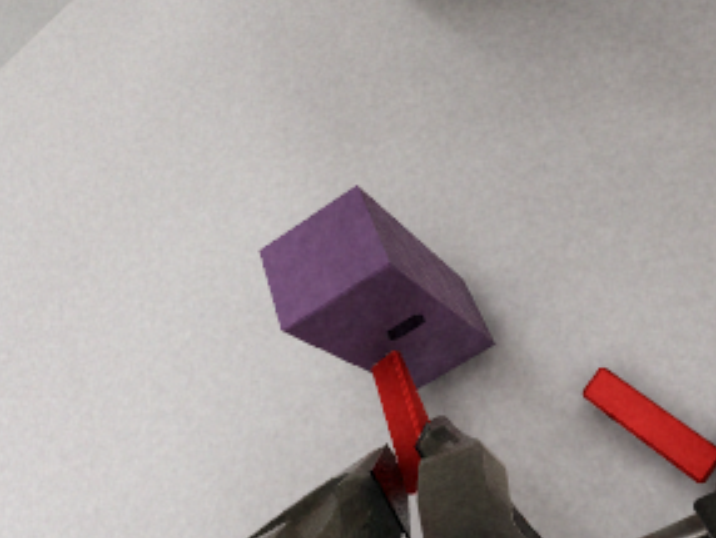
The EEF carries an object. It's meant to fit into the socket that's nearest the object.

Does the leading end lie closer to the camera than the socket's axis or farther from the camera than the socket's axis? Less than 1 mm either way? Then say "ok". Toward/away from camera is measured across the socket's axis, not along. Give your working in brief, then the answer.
Leading end at [384, 358], socket at [405, 327]
Gap along the axis ≈ 3.1 mm
Pushed straight in, it lands at [381, 349]
Its miss has a component of 12.0 px farther from the camera
Scale that way ≈ 1.44 px/mm
Offset = 12.0 / 1.44 = 8.3 mm
So: farther
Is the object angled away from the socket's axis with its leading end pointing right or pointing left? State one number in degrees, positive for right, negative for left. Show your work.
Leading end at [384, 358]
30 mm back along its center line: [416, 447]
If it were straight, that would be at [417, 446]
The difference has a component of 1.3 px left
At about 3.45 px/mm, that's 1.3 / 3.45 = 0.4 mm
Its back end leans asin(0.4 / 30) = 1° that way, so its leading end points right
So: 1
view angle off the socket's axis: 63°
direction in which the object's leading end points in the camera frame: [-0.33, -0.76, 0.56]
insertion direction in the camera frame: [-0.34, -0.75, 0.57]
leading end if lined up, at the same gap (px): [409, 335]
